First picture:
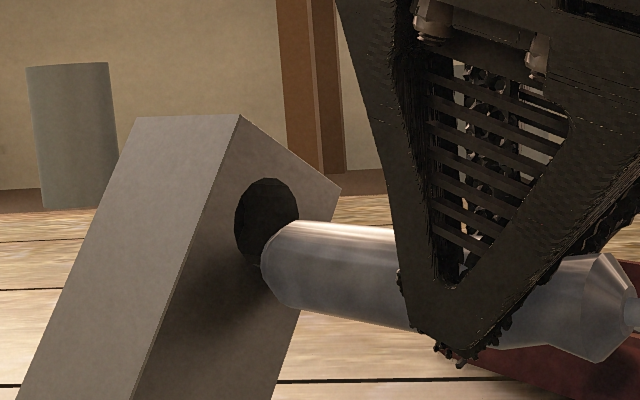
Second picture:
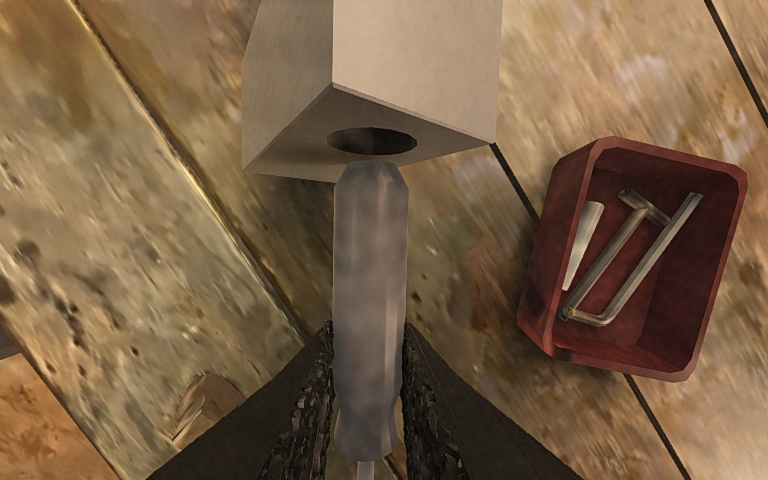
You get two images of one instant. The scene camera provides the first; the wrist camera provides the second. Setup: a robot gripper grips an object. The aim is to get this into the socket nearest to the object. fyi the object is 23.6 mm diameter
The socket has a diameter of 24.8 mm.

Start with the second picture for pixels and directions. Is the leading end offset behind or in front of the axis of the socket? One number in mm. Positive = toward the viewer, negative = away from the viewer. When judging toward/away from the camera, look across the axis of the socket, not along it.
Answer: -10.5
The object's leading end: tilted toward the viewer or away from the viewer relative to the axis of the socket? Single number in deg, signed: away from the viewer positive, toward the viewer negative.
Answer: 0.4
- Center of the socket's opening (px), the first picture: (267, 222)
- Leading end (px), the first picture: (278, 260)
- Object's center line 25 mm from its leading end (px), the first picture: (348, 270)
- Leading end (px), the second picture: (372, 163)
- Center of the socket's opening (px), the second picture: (372, 143)
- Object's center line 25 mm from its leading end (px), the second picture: (370, 241)
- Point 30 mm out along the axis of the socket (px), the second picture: (369, 250)
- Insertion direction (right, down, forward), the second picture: [0.03, -1.00, -0.06]
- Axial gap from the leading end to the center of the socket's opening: 3.0 mm
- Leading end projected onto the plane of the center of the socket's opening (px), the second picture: (372, 153)
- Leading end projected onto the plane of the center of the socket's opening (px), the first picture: (271, 259)
